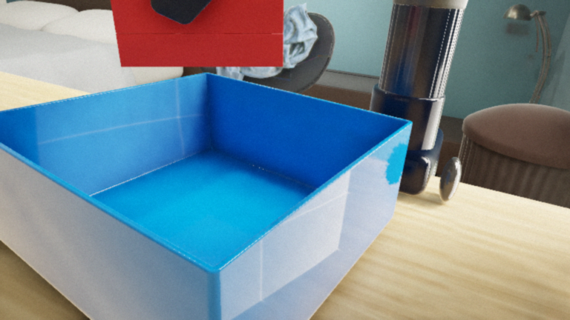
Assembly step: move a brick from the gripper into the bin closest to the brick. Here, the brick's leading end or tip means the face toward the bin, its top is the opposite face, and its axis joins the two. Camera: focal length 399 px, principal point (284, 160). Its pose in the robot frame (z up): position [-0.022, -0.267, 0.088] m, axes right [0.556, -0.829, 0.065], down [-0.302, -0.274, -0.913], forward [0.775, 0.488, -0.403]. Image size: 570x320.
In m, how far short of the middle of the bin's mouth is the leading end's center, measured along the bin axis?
0.0197 m

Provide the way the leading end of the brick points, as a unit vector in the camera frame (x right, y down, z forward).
[-0.01, 0.91, 0.42]

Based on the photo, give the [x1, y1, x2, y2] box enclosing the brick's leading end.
[120, 57, 283, 67]

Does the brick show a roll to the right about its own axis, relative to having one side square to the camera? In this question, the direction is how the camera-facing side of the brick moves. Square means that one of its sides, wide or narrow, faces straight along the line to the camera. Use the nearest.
No

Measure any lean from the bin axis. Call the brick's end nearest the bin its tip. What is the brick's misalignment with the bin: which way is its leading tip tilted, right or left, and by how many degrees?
Right, 3 degrees

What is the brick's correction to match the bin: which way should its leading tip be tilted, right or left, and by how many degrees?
Left, 3 degrees

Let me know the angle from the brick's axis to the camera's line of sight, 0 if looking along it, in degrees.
79°

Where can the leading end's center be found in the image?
(206, 61)

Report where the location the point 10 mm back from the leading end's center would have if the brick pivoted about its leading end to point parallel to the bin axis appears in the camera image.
(205, 28)

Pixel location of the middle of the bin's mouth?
(207, 120)

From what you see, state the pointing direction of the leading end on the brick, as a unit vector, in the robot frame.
[0.04, -0.04, -1.00]

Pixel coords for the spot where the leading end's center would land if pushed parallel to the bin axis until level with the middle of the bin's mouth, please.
(206, 121)

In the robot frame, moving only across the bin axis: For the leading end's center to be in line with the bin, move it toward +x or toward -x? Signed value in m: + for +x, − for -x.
0.0006
